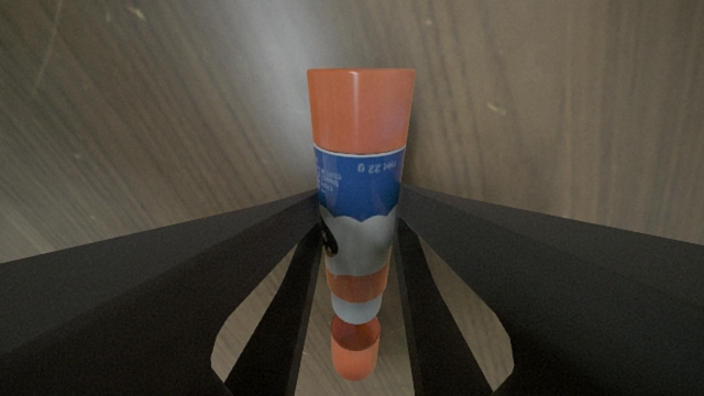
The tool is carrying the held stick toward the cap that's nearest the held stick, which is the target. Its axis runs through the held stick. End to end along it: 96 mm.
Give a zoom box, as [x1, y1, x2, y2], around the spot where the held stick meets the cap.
[200, 26, 570, 396]
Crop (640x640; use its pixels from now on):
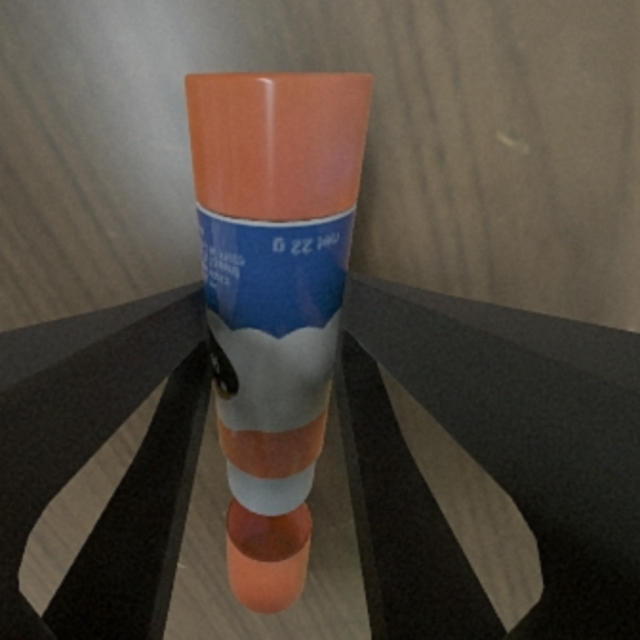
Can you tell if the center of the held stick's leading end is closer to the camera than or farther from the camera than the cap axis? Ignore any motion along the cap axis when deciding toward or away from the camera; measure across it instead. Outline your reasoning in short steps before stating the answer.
Leading end at [270, 471], cap at [268, 517]
Gap along the axis ≈ 22.9 mm
Pushed straight in, it lands at [268, 528]
Its miss has a component of 10.4 px closer to the camera
Scale that way ≈ 3.03 px/mm
Offset = 10.4 / 3.03 = 3.4 mm
=> Closer
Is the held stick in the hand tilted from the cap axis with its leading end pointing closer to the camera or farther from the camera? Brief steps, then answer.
If it were straight, the held stick would be seen about 43° from end-on
It's seen about 32° from end-on
Its tail end leans 43 - 32 = 11° closer to the camera, so its leading end points farther from the camera
=> Farther
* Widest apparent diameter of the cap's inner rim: 80 px
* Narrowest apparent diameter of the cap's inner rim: 75 px
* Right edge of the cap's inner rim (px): [308, 519]
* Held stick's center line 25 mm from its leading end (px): [271, 412]
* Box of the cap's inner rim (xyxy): [228, 483, 308, 559]
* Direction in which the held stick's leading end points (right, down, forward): [0.00, 0.85, 0.53]
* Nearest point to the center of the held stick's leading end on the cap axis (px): [270, 462]
